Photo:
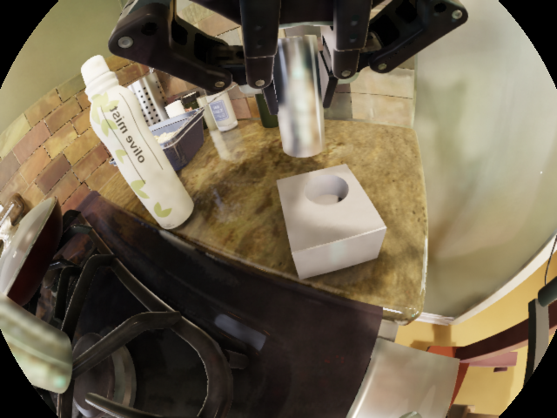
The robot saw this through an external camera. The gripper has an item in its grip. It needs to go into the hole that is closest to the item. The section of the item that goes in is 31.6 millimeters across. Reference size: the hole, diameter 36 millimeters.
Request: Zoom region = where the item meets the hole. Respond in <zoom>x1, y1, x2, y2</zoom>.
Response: <zoom>150, 0, 430, 280</zoom>
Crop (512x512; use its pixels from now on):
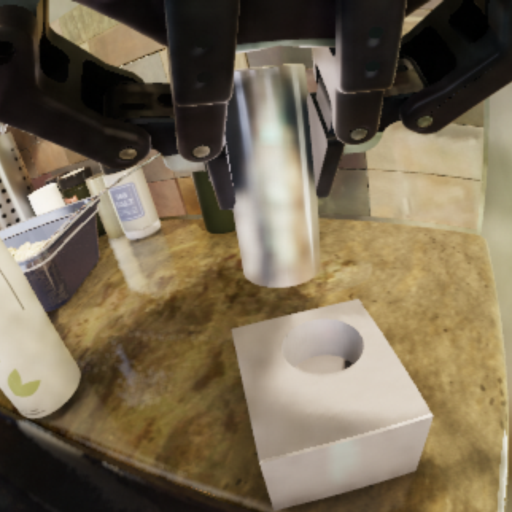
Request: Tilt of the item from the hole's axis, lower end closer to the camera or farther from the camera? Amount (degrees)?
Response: Closer, 1 degree
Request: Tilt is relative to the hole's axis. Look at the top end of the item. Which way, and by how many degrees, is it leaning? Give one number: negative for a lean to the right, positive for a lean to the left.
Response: -3°
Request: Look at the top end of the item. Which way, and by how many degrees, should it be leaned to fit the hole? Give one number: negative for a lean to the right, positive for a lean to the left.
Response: +3°
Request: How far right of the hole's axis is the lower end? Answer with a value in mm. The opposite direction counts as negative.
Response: -13.1
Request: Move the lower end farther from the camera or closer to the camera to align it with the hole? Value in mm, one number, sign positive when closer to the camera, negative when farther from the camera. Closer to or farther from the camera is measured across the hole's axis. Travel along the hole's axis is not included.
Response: +12.2
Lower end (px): (282, 268)
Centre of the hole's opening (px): (322, 344)
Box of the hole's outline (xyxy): [281, 318, 363, 374]
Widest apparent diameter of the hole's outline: 82 px
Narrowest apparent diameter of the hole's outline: 55 px
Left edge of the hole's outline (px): (281, 348)
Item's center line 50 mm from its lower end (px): (267, 147)
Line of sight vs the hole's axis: 49 degrees
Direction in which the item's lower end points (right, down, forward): [0.16, 0.70, 0.70]
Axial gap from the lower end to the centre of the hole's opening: 32.4 mm
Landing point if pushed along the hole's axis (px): (291, 329)
